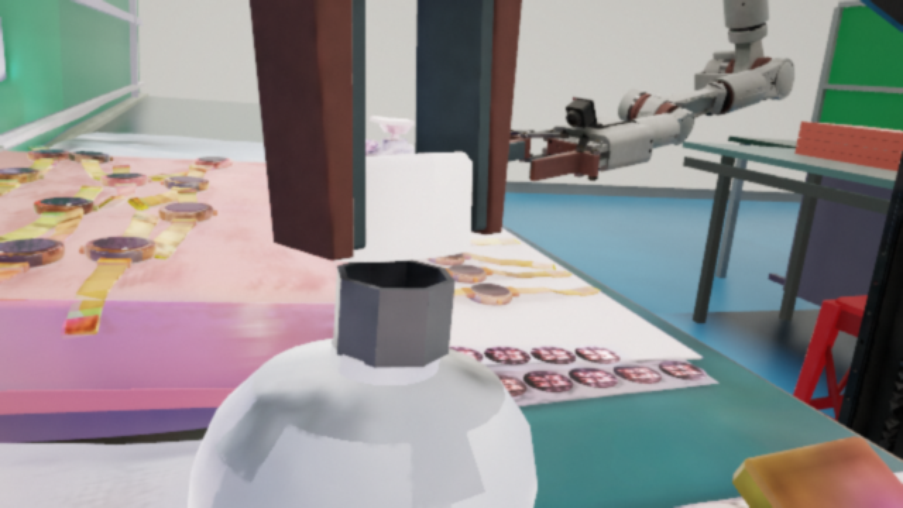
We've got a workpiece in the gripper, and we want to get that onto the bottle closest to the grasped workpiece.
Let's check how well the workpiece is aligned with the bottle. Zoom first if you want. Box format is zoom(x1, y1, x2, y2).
zoom(290, 100, 510, 320)
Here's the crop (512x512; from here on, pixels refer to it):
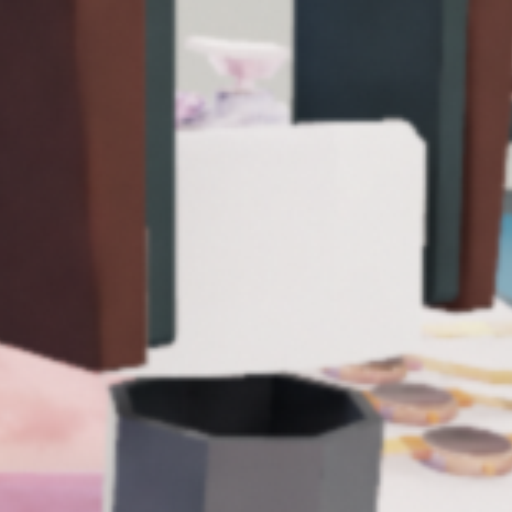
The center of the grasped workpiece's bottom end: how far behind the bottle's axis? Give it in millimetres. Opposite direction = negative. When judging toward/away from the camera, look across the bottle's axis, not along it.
3.1
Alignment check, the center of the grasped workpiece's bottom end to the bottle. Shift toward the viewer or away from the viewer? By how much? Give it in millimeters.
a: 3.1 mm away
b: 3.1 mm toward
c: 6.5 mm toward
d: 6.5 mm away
b
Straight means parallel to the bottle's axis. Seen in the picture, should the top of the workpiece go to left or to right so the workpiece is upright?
right
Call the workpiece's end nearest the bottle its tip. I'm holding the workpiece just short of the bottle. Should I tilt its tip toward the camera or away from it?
Away from the camera.
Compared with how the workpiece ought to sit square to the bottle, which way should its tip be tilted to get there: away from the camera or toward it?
Away from the camera
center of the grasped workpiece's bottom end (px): (256, 354)
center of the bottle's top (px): (244, 403)
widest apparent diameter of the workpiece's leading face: 334 px
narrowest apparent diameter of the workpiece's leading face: 36 px
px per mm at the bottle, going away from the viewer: 3.3
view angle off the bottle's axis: 74.1 degrees
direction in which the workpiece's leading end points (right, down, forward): [0.06, 0.99, 0.11]
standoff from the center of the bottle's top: 3.5 mm
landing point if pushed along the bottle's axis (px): (253, 393)
